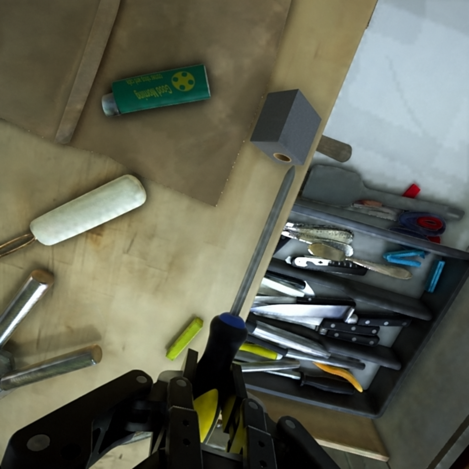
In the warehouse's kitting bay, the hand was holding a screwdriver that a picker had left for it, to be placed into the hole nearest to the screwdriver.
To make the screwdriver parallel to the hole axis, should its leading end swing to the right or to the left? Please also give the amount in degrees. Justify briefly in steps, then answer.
Leading end at [294, 165]
50 mm back along its center line: [264, 238]
If it were straight, that would be at [265, 238]
The difference has a component of 0.5 px to the left
At about 1.59 px/mm, that's 0.5 / 1.59 = 0.3 mm
Its tail end leans asin(0.3 / 50) = 0° that way
Final answer: 0°

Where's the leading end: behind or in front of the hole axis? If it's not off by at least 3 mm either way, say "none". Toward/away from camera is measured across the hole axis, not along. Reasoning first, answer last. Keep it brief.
Leading end at [294, 165], hole at [282, 157]
Gap along the axis ≈ 10.0 mm
Pushed straight in, it lands at [299, 151]
Its miss has a component of 12.2 px toward the viewer
Scale that way ≈ 0.52 px/mm
Offset = 12.2 / 0.52 = 23.5 mm
Final answer: In front

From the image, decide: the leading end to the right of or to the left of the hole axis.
Right

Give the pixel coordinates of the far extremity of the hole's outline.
[281, 160]

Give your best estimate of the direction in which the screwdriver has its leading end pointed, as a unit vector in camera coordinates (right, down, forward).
[0.37, -0.93, 0.01]

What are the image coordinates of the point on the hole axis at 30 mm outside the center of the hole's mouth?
[267, 196]
